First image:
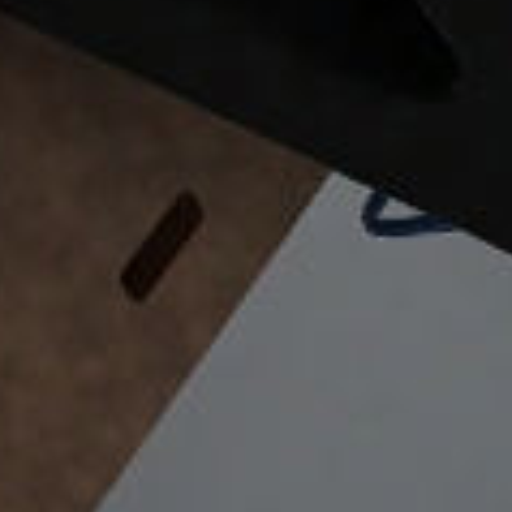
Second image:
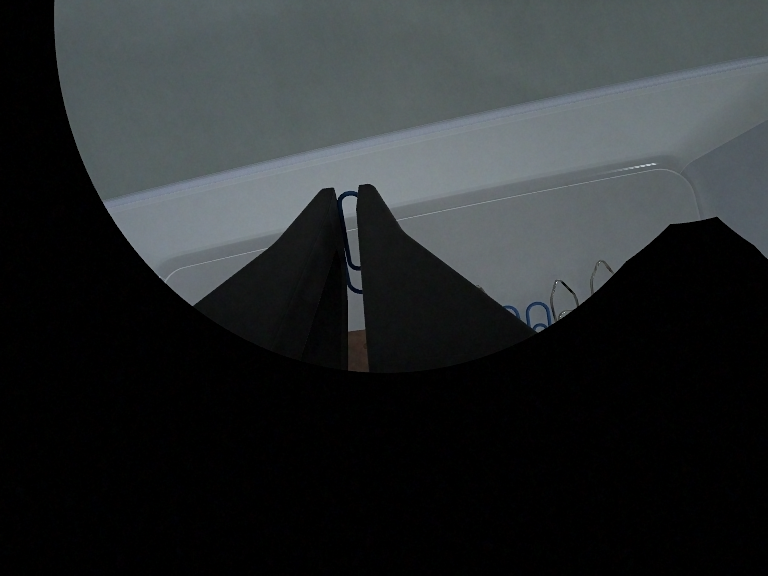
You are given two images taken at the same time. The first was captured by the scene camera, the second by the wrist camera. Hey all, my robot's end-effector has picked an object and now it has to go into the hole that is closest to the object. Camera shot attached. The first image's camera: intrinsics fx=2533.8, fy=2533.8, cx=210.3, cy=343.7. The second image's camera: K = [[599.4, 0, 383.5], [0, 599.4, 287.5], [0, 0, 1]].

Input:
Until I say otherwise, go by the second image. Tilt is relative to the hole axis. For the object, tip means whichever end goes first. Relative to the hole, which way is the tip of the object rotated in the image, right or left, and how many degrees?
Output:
Left, 5.5 degrees
